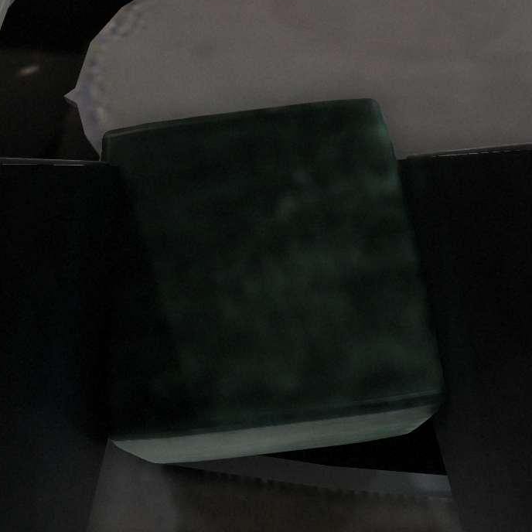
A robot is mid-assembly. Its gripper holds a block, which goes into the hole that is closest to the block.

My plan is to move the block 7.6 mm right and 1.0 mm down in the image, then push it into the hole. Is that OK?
Not yet. Turn the block 11 degrees clockwise, as seen from its top. Then make that move, and guide it straight in.
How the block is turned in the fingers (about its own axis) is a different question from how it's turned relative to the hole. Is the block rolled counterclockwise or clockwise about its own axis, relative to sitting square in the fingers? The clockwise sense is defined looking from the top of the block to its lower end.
Counterclockwise
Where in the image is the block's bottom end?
(264, 319)
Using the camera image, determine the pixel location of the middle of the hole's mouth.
(326, 328)
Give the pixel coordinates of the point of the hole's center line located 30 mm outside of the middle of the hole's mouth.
(340, 245)
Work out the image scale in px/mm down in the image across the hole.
8.4
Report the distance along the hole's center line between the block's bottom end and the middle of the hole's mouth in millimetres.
Can't tell exactly when looking along the axis: roughly 0 to 10 mm. A look from the side would help.
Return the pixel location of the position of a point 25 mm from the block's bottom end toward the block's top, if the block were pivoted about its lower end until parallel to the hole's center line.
(258, 252)
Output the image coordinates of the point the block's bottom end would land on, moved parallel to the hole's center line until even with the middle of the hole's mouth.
(264, 321)
